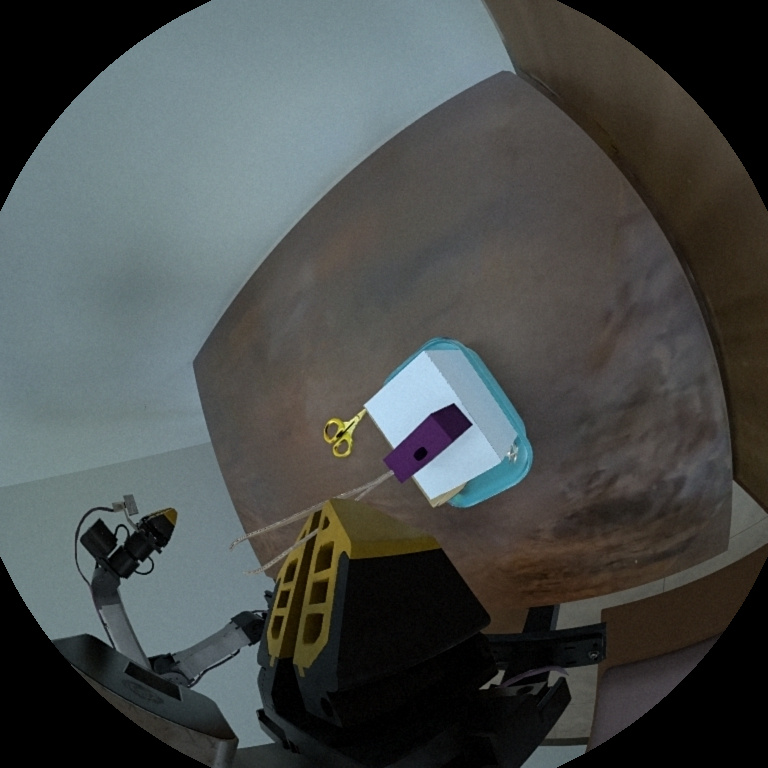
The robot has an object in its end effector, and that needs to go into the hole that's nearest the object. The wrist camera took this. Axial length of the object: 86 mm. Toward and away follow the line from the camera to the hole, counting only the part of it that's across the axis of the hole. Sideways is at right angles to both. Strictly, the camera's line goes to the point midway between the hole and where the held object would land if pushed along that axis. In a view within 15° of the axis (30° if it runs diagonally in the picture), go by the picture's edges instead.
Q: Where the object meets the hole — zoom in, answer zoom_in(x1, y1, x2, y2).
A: zoom_in(340, 410, 440, 510)
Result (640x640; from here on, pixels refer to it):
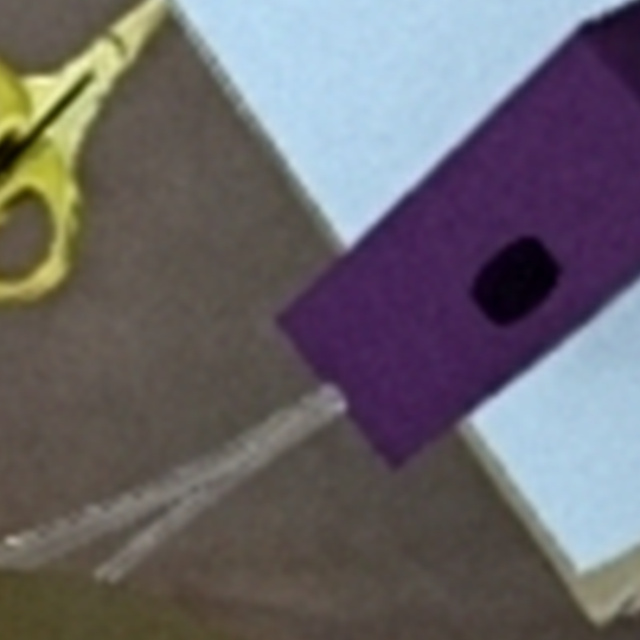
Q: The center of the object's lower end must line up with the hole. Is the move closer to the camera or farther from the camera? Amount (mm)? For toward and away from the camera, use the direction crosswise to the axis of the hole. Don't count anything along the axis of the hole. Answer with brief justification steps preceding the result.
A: Leading end at (330, 401), hole at (515, 282)
Gap along the axis ≈ 25.5 mm
Pushed straight in, it lands at (484, 300)
Its miss has a component of 36.1 px farther from the camera
Scale that way ≈ 9.46 px/mm
Offset = 36.1 / 9.46 = 3.8 mm
Answer: closer, 3.8 mm
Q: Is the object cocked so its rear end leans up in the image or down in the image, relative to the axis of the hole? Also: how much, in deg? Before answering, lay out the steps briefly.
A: Leading end at (330, 401)
20 mm back along its center line: (172, 501)
If it were straight, that would be at (175, 498)
The difference has a component of 1.4 px down in the image
At about 14.25 px/mm, that's 1.4 / 14.25 = 0.1 mm
Its rear end leans asin(0.1 / 20) = 0° that way
Answer: 0°
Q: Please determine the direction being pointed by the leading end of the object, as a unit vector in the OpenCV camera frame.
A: [0.57, -0.12, 0.82]
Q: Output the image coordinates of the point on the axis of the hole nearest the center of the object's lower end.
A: (363, 382)
